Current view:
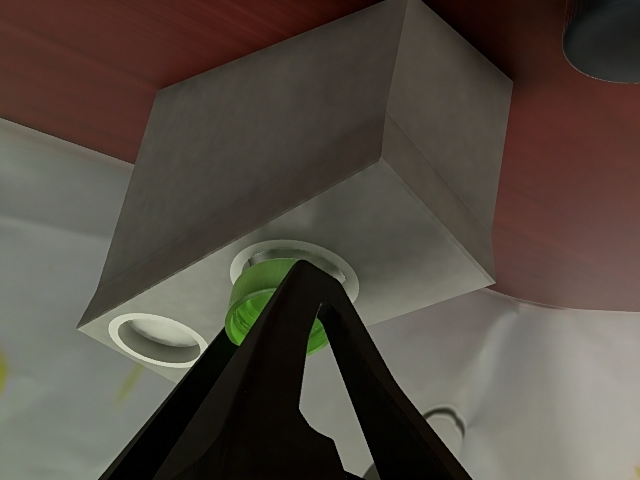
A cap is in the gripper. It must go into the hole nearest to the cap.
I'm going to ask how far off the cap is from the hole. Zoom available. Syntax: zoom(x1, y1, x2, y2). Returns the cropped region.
zoom(180, 200, 370, 390)
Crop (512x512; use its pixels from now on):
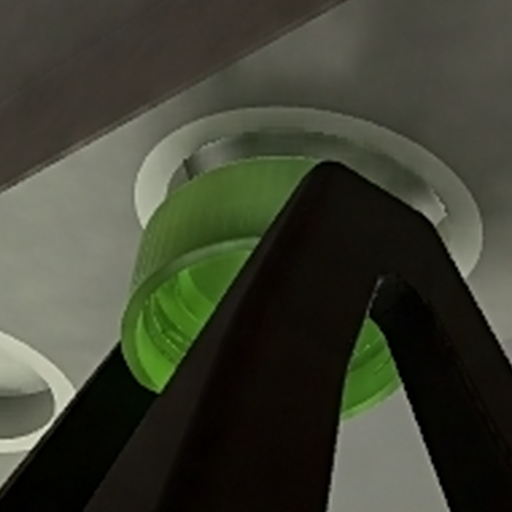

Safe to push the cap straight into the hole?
Not yet. Tilt the cap's tail end 8 deg left and 9 deg away from the camera, pivoting on its leading end. Move the cap 2.2 mm right. Then guide it straight in.

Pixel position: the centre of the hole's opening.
[306, 224]

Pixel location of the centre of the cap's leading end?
[279, 250]

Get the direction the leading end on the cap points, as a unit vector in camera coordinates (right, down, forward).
[-0.02, -0.65, 0.76]

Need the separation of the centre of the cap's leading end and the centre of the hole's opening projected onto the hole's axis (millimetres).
4.0 mm

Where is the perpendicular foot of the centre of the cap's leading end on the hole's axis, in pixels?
[299, 253]

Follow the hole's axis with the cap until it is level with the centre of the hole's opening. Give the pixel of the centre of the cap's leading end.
[286, 221]
